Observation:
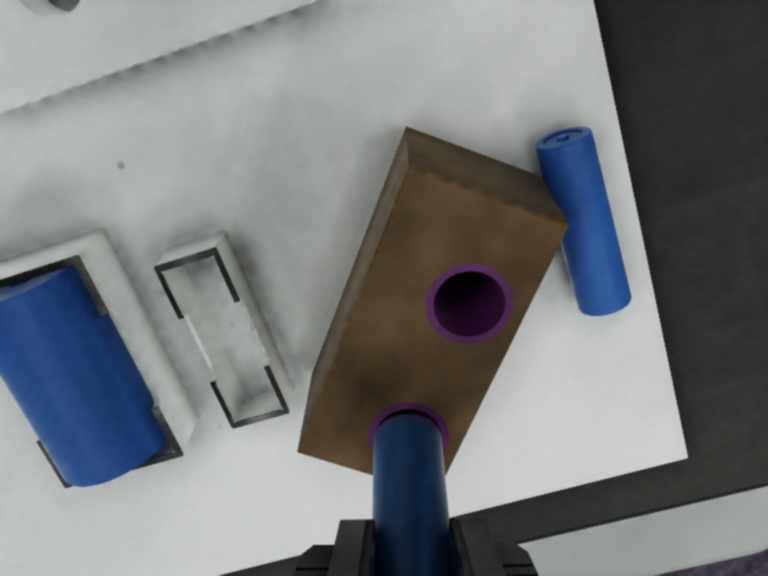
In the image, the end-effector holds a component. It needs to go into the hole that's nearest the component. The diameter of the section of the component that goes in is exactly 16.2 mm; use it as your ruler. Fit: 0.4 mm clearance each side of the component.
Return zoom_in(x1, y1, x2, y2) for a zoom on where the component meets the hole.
zoom_in(230, 236, 570, 576)
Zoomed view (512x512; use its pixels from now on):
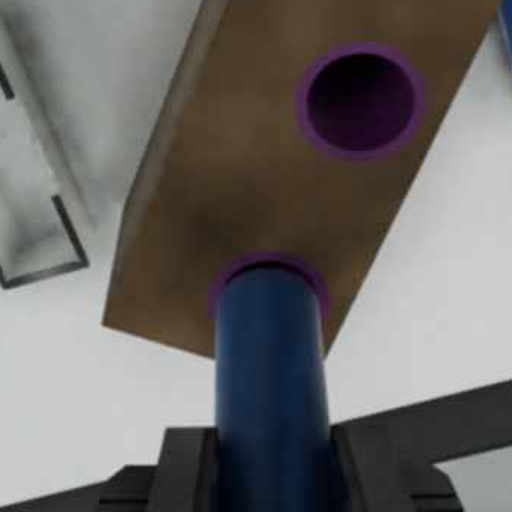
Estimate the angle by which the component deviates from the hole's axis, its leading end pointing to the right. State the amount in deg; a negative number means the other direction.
-0.6
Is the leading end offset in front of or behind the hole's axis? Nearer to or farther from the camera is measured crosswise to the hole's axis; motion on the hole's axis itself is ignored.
in front
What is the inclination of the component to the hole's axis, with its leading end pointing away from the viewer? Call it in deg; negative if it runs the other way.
-4.1
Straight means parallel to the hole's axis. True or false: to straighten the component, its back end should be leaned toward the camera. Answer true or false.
true
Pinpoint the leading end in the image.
(267, 307)
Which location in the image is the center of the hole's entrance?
(269, 303)
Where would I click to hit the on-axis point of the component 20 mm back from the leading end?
(271, 398)
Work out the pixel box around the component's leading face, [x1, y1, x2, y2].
[216, 266, 318, 346]
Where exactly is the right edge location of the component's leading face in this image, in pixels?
(318, 305)
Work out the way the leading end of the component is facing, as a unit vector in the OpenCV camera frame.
[0.00, -0.47, 0.88]
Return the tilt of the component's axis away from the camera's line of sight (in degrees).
39.4
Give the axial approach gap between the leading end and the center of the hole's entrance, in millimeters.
12
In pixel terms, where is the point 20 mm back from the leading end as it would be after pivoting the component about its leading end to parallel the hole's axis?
(269, 390)
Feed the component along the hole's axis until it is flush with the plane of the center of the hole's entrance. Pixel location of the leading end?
(266, 265)
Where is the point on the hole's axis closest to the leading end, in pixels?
(270, 346)
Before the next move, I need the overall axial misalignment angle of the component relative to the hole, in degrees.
4.1
